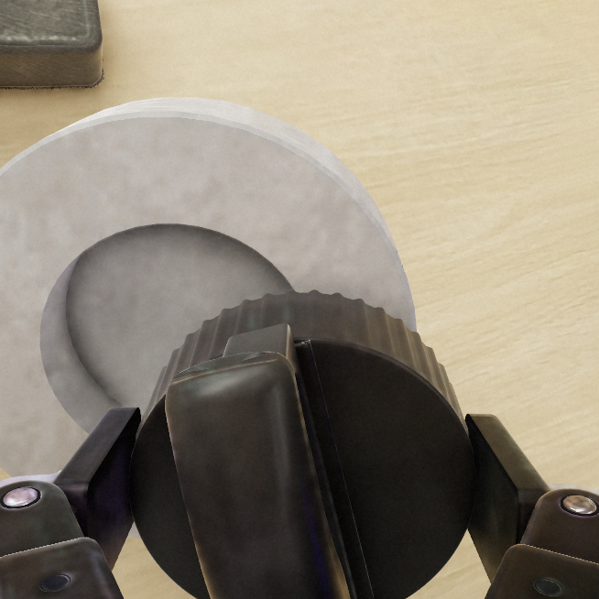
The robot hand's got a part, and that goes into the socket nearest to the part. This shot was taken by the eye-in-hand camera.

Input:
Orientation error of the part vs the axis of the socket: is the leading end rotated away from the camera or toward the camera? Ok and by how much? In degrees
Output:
0°

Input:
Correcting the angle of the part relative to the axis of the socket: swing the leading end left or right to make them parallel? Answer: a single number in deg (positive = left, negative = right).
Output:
0
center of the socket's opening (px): (177, 353)
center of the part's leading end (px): (303, 432)
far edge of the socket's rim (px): (160, 465)
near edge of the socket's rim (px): (196, 225)
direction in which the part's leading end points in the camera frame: [-0.02, -0.33, 0.94]
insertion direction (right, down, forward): [-0.01, -0.33, 0.94]
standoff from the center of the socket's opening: 26.5 mm
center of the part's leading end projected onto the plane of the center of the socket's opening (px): (304, 371)
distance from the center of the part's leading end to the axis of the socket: 32.8 mm
